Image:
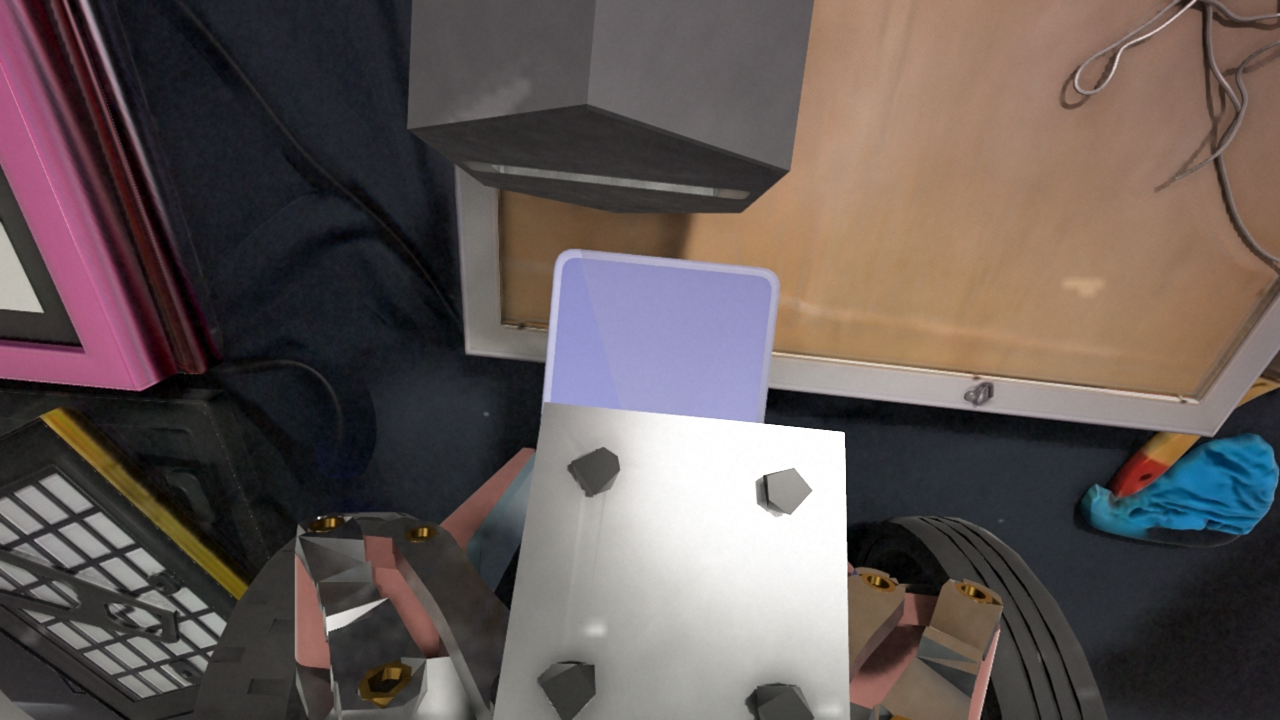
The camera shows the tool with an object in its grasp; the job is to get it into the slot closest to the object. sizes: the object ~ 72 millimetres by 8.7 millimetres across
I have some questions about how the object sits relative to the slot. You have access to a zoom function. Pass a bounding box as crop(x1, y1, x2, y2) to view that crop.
crop(200, 0, 910, 710)
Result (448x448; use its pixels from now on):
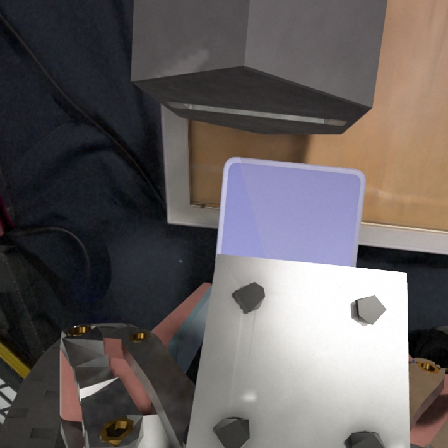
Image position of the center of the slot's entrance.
x=257, y=114
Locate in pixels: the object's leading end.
x=295, y=163
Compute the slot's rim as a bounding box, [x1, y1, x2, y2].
[182, 103, 329, 123]
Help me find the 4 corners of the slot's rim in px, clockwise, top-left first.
x=182, y=103, x=329, y=119, x=326, y=123, x=188, y=108
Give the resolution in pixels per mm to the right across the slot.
2.0
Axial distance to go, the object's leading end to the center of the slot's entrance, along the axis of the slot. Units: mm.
23 mm
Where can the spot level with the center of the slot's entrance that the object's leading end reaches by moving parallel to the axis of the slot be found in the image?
x=300, y=117
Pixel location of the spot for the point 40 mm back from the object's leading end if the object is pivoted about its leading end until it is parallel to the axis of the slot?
x=287, y=240
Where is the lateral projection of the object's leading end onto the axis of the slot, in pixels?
x=252, y=159
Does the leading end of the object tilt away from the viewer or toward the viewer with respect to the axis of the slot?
away
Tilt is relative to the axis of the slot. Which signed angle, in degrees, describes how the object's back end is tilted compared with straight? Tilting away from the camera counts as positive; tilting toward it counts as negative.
-3°
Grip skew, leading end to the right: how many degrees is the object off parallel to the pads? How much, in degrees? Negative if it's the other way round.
0
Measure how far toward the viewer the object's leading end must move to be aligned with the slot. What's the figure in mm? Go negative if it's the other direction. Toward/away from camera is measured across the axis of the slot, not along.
-3
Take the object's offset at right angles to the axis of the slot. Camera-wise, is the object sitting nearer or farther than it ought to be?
nearer
